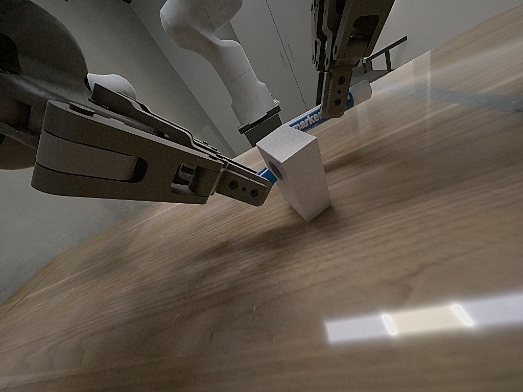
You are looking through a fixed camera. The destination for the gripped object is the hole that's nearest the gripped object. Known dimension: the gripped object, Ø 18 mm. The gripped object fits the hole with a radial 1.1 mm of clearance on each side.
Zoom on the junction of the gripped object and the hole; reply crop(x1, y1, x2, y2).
crop(240, 110, 340, 210)
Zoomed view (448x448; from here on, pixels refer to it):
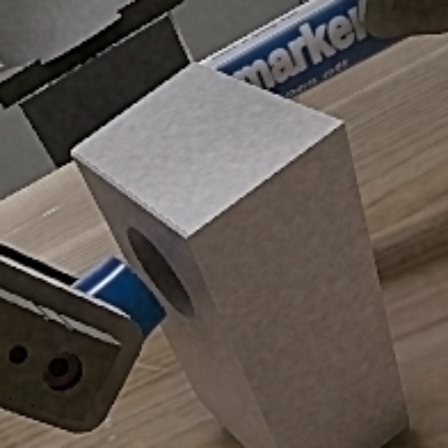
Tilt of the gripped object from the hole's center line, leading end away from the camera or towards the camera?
Towards
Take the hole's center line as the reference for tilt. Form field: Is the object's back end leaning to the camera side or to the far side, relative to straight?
The back end leans 3° to the far side.
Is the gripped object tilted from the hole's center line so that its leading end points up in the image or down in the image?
Up
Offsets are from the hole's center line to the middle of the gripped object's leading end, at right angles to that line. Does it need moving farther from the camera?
No.
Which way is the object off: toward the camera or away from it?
Away from the camera, 5.4 mm.
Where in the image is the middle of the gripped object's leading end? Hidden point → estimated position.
(139, 285)
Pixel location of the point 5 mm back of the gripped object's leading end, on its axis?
(120, 303)
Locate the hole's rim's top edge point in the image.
(127, 227)
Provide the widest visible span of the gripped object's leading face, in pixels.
83 px
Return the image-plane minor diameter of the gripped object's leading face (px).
10 px
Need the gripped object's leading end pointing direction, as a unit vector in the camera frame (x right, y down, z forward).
[0.73, -0.68, -0.01]
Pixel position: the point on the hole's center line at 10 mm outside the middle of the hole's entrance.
(115, 306)
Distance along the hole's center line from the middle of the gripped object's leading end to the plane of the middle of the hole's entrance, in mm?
3.2 mm
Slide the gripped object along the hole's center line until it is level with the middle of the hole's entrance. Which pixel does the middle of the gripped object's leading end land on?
(153, 275)
